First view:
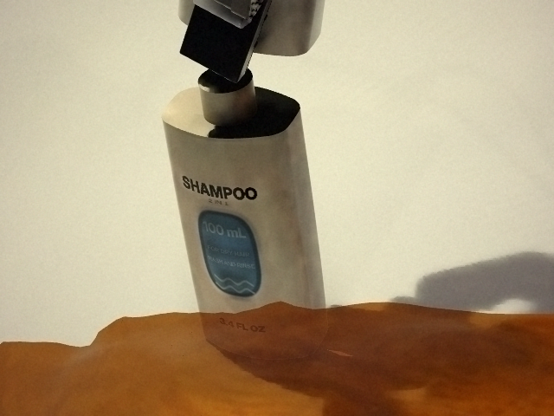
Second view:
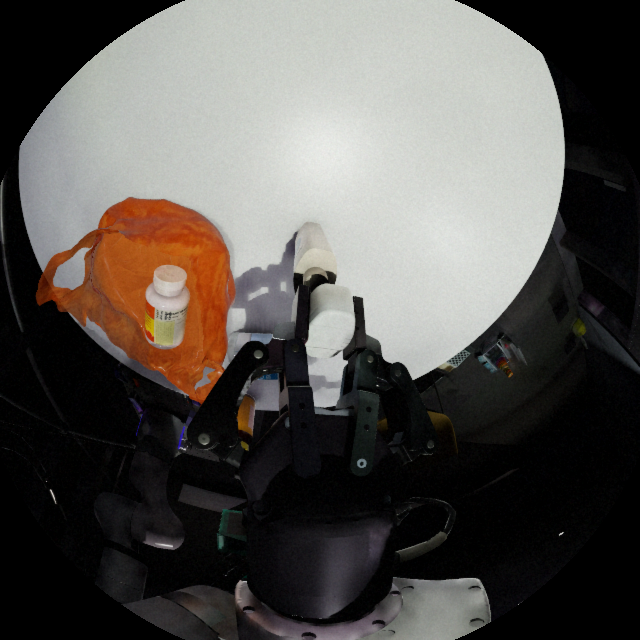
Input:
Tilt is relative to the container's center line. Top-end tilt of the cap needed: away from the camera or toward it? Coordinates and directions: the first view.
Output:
The top end needs tilting 7° away from the camera.
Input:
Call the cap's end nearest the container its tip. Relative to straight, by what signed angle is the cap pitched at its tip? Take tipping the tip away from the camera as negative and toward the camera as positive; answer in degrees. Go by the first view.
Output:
-7°
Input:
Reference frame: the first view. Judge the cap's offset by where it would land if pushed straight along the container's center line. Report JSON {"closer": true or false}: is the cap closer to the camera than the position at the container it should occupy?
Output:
{"closer": false}
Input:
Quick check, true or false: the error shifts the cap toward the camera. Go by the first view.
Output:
False
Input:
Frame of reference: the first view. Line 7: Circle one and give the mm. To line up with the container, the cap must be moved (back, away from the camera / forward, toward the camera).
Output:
Forward, toward the camera, 2.9 mm
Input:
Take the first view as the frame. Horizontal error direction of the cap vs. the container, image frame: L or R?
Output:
R
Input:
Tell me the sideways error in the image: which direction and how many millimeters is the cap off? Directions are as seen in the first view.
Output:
Right, 10.6 mm
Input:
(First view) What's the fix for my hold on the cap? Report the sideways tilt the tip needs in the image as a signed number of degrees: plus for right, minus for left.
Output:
12°
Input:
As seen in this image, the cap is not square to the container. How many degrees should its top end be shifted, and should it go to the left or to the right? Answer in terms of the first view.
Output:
12 degrees, to the left
